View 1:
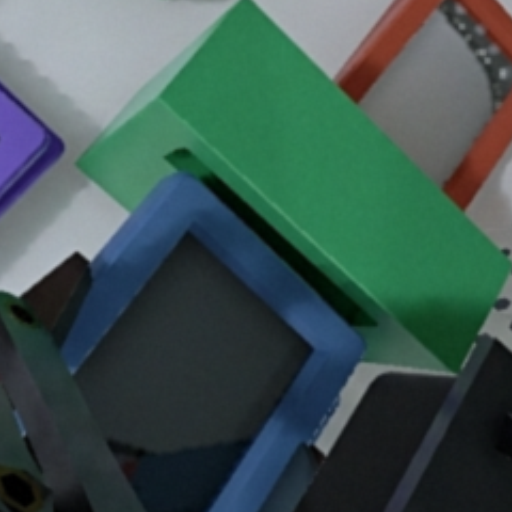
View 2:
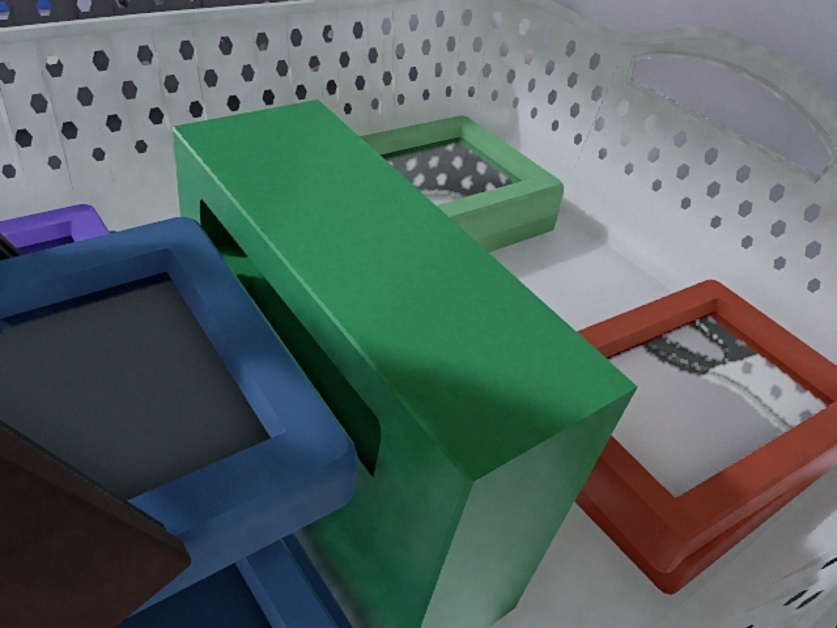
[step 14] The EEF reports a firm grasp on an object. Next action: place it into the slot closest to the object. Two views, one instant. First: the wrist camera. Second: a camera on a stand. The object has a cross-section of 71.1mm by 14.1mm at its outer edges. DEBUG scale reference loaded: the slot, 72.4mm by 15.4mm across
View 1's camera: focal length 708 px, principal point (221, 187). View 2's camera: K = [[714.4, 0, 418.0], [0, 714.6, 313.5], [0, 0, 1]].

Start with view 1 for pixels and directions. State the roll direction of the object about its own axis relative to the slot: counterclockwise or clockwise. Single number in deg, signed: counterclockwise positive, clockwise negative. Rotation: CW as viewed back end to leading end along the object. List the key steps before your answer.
Across its leading end, its midline runs from (177, 168) to (358, 342)
Matched to the slot, that would run from (176, 169) to (360, 342)
So it's rolled about 2° clockwise
Final answer: -2

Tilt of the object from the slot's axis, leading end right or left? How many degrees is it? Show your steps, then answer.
Leading end at (272, 259)
50 mm back along its center line: (156, 419)
If it were straight, that would be at (160, 421)
The difference has a component of 4.7 px left
At about 4.22 px/mm, that's 4.7 / 4.22 = 1.1 mm
Its back end leans asin(1.1 / 50) = 1° that way, so its leading end points right
Final answer: 1° right

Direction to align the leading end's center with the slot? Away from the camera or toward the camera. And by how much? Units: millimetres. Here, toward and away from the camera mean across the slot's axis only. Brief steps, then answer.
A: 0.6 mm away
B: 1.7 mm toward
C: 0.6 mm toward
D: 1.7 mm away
View 1: leading end at (272, 259), slot at (273, 242)
View 2: leading end at (268, 339), slot at (277, 322)
Let g be the gap along the axis, d the offset away from view 1's camera, and s the offset to the right in view 1
s ≈ 2.2 mm
In view 1 it looks 3.7 mm out along the axis: 0.93 g + 0.36 d = 3.7
In view 2 it looks 2.5 mm across the axis (down is positive): 0.88 d + 0.47 s = 2.5
Solving: g = 3.3 mm, d = 1.7 mm
Final answer: B
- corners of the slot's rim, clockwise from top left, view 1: (162, 157), (183, 145), (382, 327), (349, 325)
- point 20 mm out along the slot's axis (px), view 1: (231, 303)
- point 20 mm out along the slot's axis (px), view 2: (180, 357)
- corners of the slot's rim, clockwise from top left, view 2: (198, 194), (383, 425), (373, 478), (202, 249)
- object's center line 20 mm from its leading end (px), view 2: (168, 375)
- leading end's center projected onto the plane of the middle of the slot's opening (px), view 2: (283, 333)
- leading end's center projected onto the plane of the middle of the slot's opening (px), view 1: (279, 249)

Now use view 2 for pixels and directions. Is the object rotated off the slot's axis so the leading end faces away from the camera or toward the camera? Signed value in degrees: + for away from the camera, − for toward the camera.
-1
